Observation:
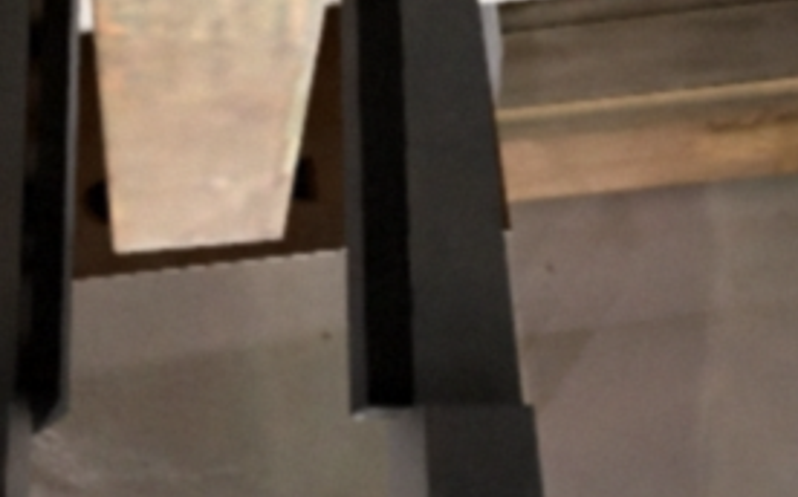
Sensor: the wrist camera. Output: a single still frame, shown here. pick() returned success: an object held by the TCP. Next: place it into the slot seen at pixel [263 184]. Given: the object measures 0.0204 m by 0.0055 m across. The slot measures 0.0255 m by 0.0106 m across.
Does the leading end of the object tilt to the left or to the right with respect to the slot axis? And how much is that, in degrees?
1° left
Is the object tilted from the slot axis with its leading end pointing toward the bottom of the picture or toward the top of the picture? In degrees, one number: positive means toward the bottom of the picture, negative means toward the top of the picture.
19
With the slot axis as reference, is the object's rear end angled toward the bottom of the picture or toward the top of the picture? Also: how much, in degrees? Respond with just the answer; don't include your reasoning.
19° up
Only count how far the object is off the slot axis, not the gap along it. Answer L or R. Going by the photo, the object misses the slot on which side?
L
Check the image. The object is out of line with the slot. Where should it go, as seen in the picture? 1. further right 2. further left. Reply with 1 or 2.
1
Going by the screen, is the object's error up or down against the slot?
The error is down on the screen.
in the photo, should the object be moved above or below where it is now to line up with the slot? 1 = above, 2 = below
1
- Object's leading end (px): (196, 224)
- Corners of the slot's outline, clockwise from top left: (207, 168), (313, 156), (318, 201), (212, 213)
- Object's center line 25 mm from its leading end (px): (199, 156)
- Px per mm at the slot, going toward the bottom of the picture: 4.2
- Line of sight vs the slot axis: 2°
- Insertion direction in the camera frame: [0.01, 0.17, 0.99]
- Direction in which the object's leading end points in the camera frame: [0.00, 0.48, 0.88]
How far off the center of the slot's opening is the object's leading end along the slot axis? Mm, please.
Hard to tell from nearly end-on: about 211 to 258 mm. A side view would settle it.
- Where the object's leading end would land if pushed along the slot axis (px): (190, 192)
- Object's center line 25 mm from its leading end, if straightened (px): (197, 232)
